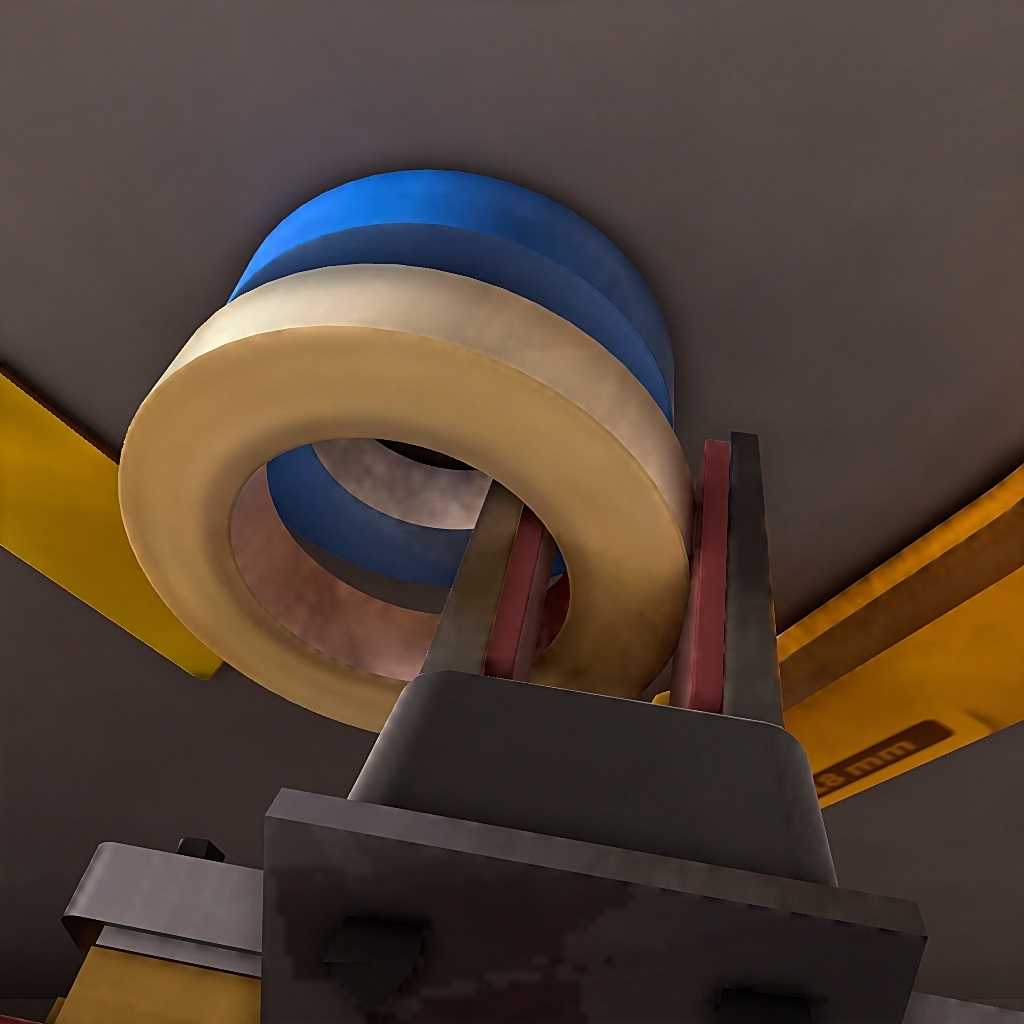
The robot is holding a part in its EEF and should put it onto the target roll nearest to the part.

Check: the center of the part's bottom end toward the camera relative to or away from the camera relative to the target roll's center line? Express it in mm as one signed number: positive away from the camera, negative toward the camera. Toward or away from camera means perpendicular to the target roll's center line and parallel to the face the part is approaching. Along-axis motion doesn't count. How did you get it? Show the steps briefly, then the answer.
Leading end at [422, 505], target roll at [437, 436]
Gap along the axis ≈ 19.9 mm
Pushed straight on, it lands at [446, 412]
Its miss has a component of 25.0 px toward the camera
Scale that way ≈ 5.01 px/mm
Offset = 25.0 / 5.01 = 5.0 mm
Answer: -5.0

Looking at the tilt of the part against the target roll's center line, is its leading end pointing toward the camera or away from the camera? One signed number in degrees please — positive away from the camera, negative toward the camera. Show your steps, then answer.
If it were straight, the part would be seen about 46° from end-on
It's seen about 45° from end-on
Its tail end leans 46 - 45 = 1° toward the camera, so its leading end points away from the camera
Answer: 1

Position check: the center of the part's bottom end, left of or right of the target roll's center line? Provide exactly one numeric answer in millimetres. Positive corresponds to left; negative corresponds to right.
-0.4

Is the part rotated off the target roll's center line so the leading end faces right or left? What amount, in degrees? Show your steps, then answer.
Leading end at [422, 505]
10 mm back along its center line: [404, 558]
If it were straight, that would be at [409, 560]
The difference has a component of 5.4 px left
At about 7.86 px/mm, that's 5.4 / 7.86 = 0.7 mm
Its tail end leans asin(0.7 / 10) = 4° that way, so its leading end points right
Answer: 4° right

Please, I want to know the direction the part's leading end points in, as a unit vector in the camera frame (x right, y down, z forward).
[0.17, -0.67, 0.72]

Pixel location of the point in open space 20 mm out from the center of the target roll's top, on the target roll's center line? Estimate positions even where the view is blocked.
[413, 529]

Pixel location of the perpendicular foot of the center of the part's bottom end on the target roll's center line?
[413, 529]
